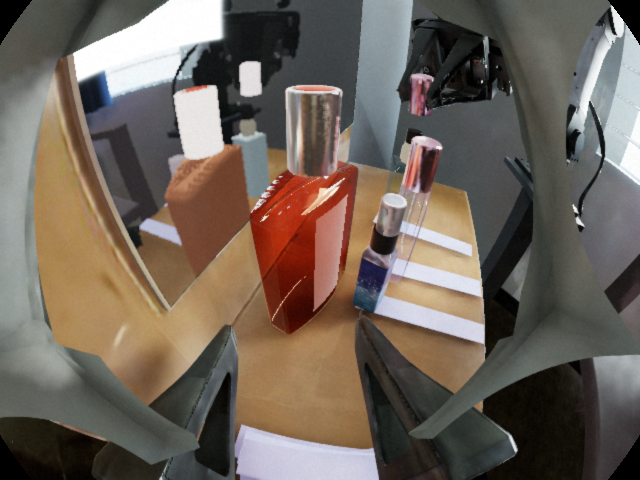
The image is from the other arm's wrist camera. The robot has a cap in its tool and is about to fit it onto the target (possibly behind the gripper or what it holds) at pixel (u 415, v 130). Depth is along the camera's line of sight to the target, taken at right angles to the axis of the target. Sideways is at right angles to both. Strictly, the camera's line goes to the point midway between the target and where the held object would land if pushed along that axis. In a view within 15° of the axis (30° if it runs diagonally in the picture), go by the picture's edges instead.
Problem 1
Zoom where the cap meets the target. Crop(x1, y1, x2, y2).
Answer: crop(380, 50, 480, 150)
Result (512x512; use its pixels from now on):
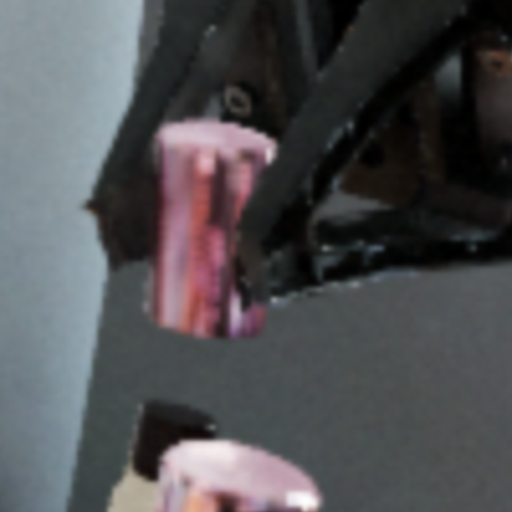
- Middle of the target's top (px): [179, 413]
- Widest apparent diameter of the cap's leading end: 120 px
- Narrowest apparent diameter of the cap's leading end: 34 px
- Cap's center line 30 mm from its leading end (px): [217, 138]
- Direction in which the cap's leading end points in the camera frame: [0.09, 0.69, 0.72]
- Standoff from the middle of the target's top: 13.7 mm
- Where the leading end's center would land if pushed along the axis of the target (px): [190, 399]
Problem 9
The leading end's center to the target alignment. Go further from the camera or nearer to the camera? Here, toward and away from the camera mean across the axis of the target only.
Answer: Nearer
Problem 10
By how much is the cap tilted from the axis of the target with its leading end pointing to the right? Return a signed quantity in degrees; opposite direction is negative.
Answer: 5.3
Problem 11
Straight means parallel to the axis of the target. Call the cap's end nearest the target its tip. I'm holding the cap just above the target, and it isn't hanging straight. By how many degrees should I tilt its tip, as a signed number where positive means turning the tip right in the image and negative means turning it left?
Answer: -5.3°
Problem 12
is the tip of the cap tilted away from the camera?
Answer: yes
